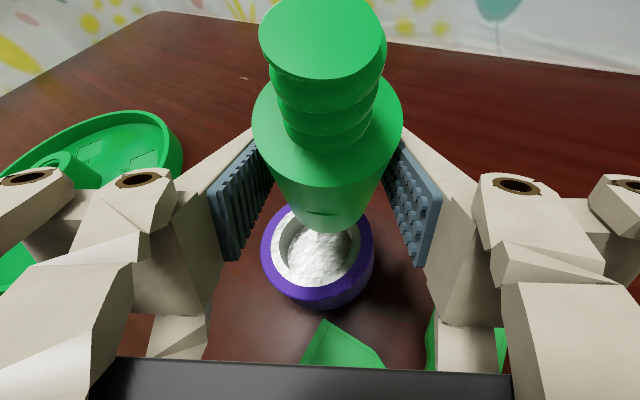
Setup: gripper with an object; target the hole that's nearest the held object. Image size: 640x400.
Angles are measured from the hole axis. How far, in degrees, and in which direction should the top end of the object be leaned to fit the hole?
3° to the left

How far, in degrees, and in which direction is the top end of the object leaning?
3° to the right

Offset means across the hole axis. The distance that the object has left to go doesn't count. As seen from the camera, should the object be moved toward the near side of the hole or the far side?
near

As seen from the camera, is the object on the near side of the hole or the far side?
far

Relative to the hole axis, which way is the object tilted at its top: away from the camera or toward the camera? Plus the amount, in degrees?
Toward, 18°
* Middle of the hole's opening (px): (314, 240)
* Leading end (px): (328, 194)
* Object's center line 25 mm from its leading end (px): (327, 175)
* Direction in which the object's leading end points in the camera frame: [0.04, 0.30, 0.95]
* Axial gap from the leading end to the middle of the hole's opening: 2.6 cm
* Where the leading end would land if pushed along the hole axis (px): (334, 217)
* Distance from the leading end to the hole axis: 1.9 cm
